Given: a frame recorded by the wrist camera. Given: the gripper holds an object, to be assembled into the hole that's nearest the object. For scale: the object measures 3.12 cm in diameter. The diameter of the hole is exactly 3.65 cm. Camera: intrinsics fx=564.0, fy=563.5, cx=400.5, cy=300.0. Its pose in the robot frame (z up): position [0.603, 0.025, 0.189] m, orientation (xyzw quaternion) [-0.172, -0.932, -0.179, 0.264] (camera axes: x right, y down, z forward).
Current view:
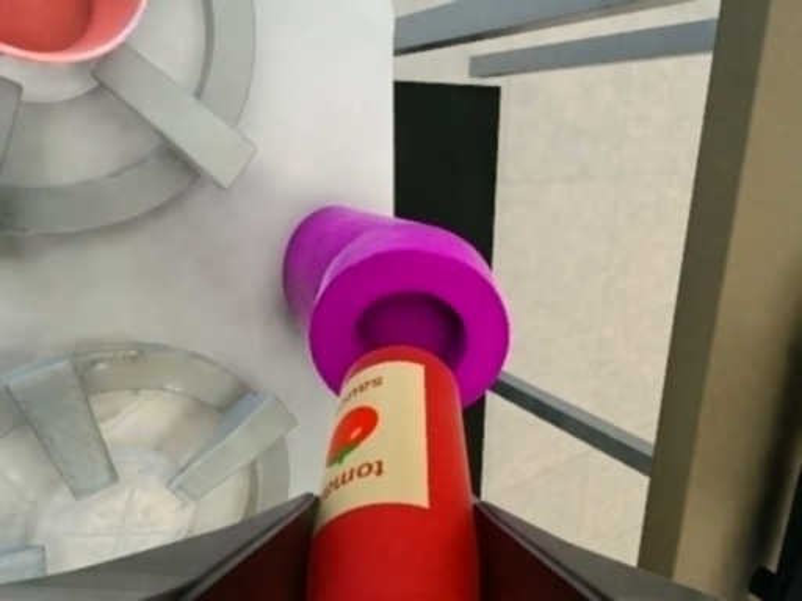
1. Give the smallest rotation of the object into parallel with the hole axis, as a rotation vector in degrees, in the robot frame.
[-1, -1, 0]
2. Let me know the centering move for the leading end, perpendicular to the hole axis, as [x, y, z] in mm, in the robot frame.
[-2.0, 2.3, 1.4]
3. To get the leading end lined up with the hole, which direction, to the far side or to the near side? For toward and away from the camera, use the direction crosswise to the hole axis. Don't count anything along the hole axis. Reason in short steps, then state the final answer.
Leading end at (399, 394), hole at (409, 342)
Gap along the axis ≈ 30.0 mm
Pushed straight in, it lands at (400, 338)
Its miss has a component of 4.7 px to the near side
Scale that way ≈ 2.76 px/mm
Offset = 4.7 / 2.76 = 1.7 mm
So: far side
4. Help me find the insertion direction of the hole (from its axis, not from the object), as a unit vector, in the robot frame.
[-0.57, 0.00, -0.82]
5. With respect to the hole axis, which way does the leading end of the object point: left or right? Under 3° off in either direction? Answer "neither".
neither
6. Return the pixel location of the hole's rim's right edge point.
(467, 342)
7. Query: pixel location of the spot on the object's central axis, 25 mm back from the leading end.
(397, 458)
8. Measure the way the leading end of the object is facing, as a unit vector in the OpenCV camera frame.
[0.02, -0.43, 0.90]
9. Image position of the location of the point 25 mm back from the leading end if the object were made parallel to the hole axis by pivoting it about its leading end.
(399, 458)
